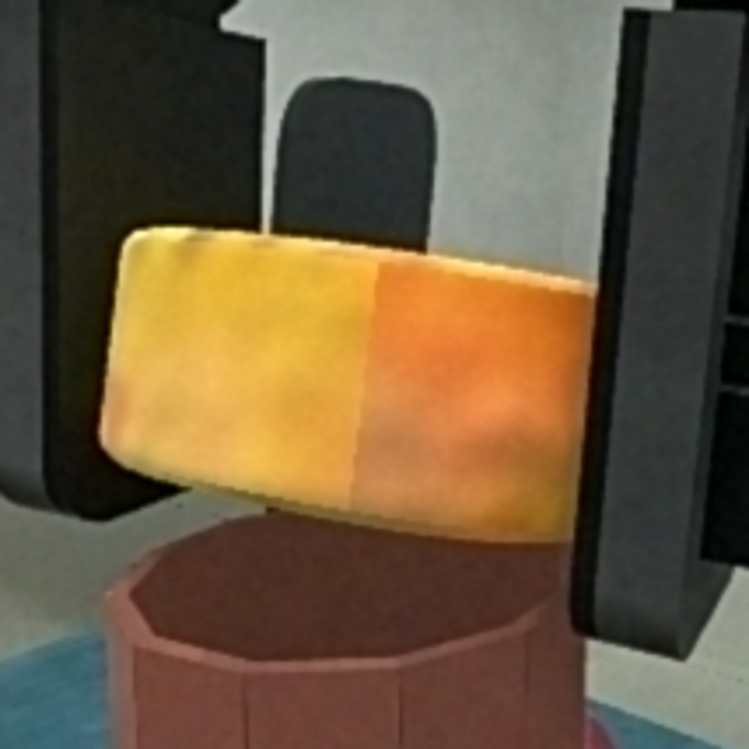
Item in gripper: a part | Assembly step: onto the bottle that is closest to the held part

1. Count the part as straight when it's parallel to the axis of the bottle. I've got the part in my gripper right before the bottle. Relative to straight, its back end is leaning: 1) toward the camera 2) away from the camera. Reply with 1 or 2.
2

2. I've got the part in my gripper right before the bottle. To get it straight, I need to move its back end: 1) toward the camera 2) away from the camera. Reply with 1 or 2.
1

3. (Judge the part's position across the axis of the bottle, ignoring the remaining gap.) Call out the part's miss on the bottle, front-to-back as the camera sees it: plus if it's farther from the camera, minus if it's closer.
+2.0 mm

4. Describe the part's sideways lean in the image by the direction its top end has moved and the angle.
Right, 9°

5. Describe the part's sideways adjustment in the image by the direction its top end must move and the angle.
Left, 9°

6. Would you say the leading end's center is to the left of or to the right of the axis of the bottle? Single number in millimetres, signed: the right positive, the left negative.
+2.3

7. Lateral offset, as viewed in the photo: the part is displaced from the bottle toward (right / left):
Right
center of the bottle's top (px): [357, 564]
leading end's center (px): [386, 485]
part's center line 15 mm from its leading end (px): [411, 284]
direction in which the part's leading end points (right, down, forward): [-0.13, 0.99, 0.00]
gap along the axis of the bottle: 5.2 mm
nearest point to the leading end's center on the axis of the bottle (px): [354, 495]
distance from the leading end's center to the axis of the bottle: 3.0 mm
